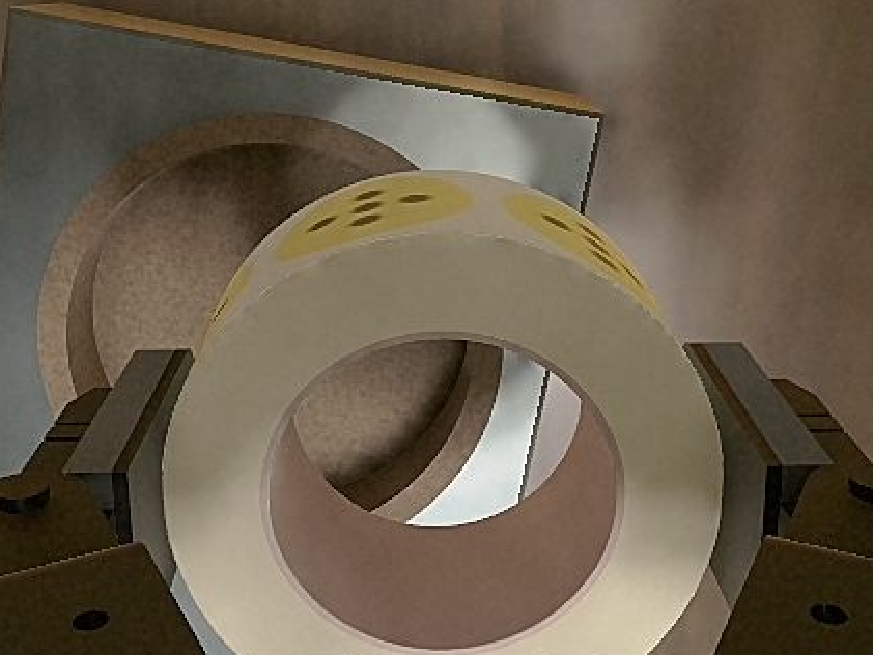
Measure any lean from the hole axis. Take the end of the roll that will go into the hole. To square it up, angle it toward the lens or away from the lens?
Away from the lens

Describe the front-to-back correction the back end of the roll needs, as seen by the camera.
Leaning toward the camera

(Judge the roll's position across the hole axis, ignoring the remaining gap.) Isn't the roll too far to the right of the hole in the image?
Yes

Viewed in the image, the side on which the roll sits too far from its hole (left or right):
Right

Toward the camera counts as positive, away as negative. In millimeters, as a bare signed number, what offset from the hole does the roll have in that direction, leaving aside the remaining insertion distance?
10
